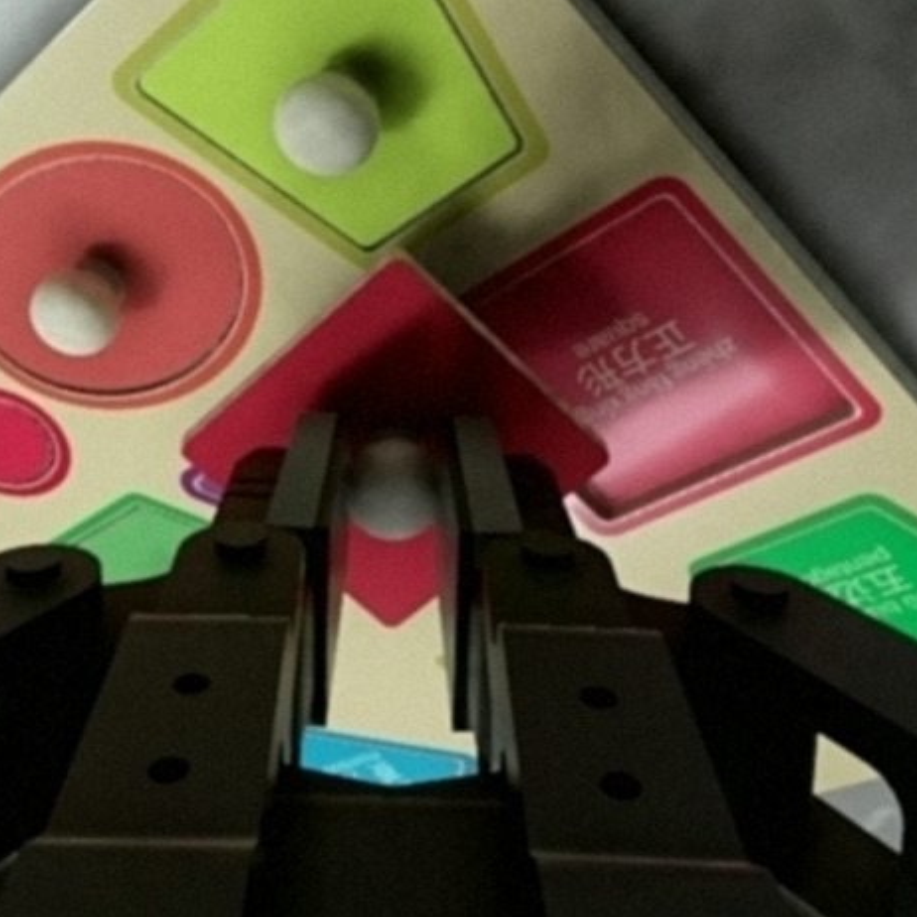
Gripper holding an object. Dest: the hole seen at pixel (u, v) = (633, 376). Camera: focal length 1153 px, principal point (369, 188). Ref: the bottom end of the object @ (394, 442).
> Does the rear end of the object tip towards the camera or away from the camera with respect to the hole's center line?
Towards
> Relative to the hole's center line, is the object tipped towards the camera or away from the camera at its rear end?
Towards
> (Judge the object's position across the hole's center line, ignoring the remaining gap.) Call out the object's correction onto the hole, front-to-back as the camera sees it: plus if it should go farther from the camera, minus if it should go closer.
-7.8 mm
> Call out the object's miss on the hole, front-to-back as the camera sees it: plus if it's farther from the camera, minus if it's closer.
+7.8 mm
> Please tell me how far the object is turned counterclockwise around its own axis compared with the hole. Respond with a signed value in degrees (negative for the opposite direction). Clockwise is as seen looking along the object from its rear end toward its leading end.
2
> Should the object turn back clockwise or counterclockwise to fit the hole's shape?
clockwise
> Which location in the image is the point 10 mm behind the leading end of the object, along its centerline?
(393, 485)
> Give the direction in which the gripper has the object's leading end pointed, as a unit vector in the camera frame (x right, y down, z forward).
[0.03, -0.35, 0.94]
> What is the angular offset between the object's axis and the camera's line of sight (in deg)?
33
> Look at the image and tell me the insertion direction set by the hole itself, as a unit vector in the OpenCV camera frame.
[0.23, -0.52, 0.82]
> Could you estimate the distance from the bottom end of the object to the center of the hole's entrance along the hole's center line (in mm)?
15.0
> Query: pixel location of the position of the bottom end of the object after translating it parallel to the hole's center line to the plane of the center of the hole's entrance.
(415, 371)
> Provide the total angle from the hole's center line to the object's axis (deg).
17
